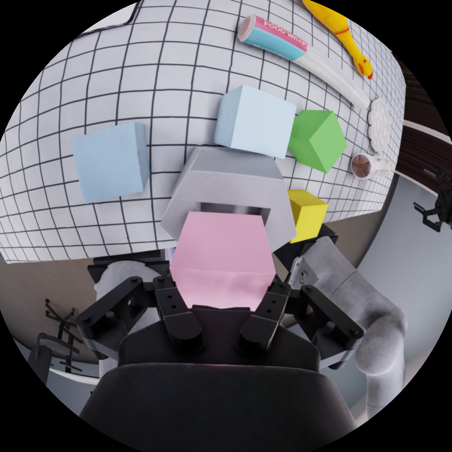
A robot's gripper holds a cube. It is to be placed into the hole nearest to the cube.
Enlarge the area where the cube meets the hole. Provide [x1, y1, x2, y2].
[150, 180, 300, 330]
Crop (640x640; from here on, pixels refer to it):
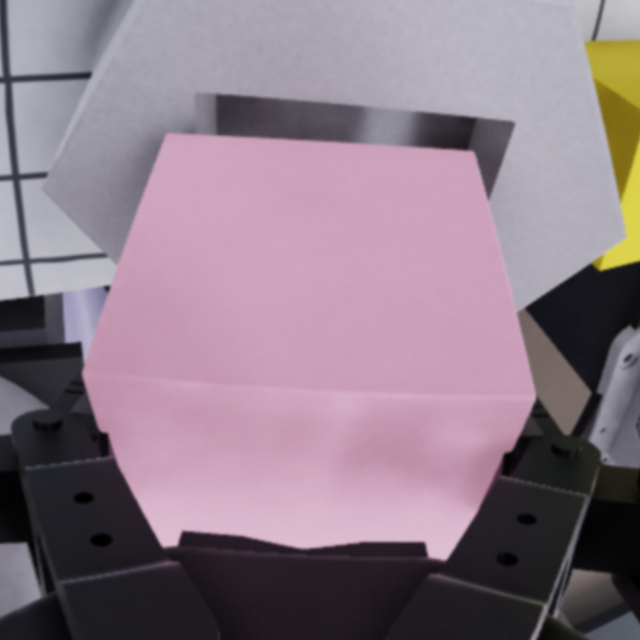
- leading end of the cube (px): (313, 258)
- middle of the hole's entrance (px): (341, 216)
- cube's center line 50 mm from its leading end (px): (305, 421)
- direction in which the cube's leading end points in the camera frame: [0.02, -0.60, 0.80]
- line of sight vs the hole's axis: 47.6 degrees
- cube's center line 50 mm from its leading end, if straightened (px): (302, 440)
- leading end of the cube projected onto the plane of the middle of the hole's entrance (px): (314, 228)
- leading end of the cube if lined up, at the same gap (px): (340, 246)
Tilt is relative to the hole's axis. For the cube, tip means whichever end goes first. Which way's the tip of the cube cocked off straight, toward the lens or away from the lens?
Away
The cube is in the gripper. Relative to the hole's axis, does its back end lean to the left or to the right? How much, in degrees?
right, 0.6 degrees
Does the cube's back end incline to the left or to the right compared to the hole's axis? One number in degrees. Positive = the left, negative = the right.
-0.6
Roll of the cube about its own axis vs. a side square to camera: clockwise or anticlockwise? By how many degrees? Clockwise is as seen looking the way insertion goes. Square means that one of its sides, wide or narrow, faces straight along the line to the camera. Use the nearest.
clockwise, 0.7 degrees
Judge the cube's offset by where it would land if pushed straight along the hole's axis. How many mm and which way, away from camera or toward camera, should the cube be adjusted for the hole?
5.0 mm toward the camera.
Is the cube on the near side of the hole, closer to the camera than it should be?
No
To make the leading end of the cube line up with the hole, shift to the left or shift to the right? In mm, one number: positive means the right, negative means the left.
+6.7
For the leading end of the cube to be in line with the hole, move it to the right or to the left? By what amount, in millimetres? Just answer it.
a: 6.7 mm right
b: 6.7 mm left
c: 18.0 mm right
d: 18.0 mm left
a
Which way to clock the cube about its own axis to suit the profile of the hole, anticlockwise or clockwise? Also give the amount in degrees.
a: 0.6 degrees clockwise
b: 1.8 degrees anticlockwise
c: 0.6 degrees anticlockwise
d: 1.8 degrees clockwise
d
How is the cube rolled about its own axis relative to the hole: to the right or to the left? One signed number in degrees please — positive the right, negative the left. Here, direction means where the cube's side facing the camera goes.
-1.8
